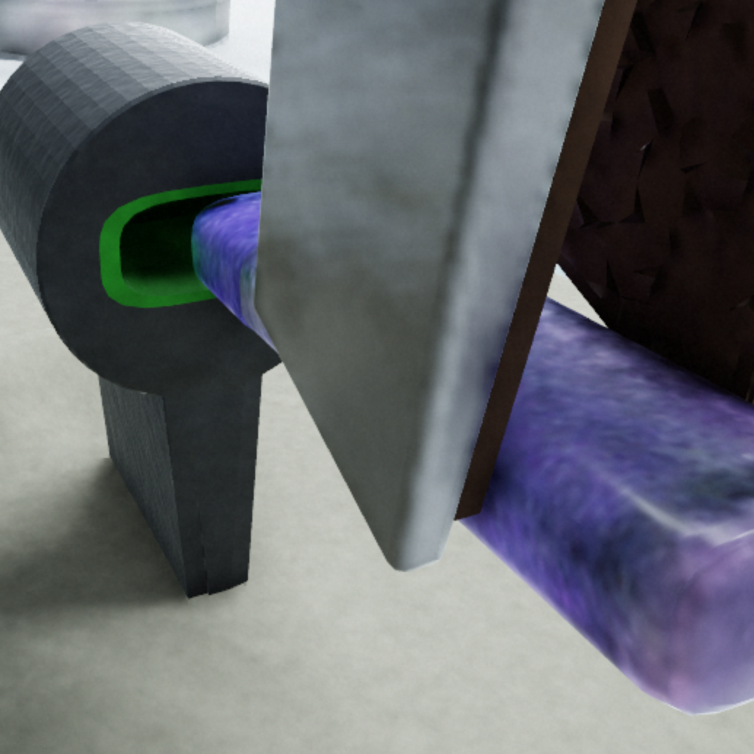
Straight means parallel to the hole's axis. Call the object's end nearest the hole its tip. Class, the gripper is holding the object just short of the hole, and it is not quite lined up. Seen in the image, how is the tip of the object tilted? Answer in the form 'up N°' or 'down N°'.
down 4°

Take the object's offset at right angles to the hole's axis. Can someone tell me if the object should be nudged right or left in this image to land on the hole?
It should be nudged left.

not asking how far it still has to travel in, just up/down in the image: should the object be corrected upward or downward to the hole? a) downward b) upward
a

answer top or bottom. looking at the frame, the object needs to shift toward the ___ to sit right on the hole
bottom
